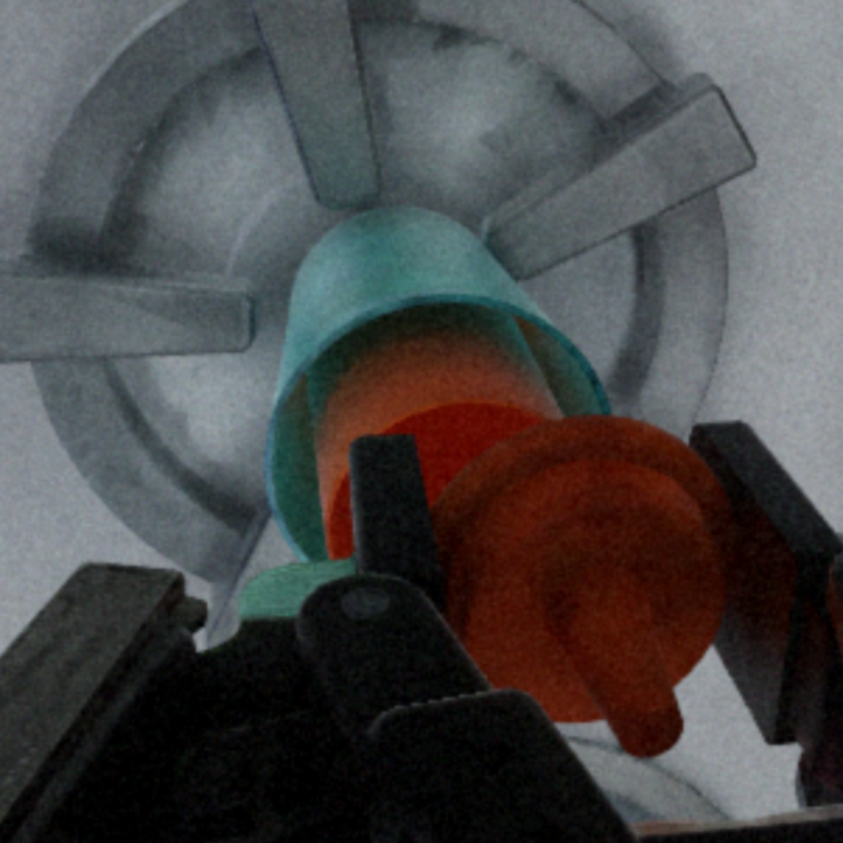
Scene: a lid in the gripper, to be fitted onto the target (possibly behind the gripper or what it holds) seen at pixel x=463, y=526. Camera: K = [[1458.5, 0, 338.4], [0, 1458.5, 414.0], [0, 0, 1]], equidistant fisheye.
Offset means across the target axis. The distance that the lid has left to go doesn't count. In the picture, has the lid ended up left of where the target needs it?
No
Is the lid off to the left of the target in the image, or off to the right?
It's off to the right.
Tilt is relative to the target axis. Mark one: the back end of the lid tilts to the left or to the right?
right
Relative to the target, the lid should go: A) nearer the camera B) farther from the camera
B
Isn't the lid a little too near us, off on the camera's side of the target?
Yes
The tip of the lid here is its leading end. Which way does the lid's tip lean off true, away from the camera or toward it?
Toward
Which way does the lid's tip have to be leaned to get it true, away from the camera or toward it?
Away
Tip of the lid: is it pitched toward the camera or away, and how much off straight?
Toward, 5°
